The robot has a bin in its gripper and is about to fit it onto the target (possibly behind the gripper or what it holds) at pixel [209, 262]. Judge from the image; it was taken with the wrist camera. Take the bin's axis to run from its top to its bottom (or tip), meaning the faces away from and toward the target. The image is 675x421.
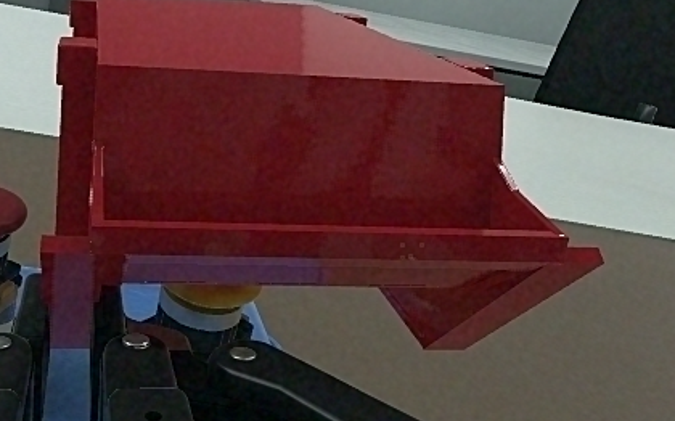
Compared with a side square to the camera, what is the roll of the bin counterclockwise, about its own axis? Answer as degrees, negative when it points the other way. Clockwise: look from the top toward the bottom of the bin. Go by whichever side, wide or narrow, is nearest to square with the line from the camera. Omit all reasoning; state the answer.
12
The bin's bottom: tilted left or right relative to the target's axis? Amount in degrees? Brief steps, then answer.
Bottom at (217, 230)
50 mm back along its center line: (231, 94)
If it were straight, that would be at (248, 97)
The difference has a component of 17.7 px left
At about 2.97 px/mm, that's 17.7 / 2.97 = 6.0 mm
Its top leans asin(6.0 / 50) = 7° that way, so its bottom points right
Answer: right, 7 deg
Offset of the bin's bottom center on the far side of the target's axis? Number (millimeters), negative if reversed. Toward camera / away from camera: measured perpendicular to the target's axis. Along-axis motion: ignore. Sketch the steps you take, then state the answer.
Bottom at (217, 230), target at (209, 262)
Gap along the axis ≈ 11.5 mm
Pushed straight on, it lands at (211, 259)
Its miss has a component of 2.8 px farther from the camera
Scale that way ≈ 1.3 px/mm
Offset = 2.8 / 1.3 = 2.2 mm
Answer: 2.2
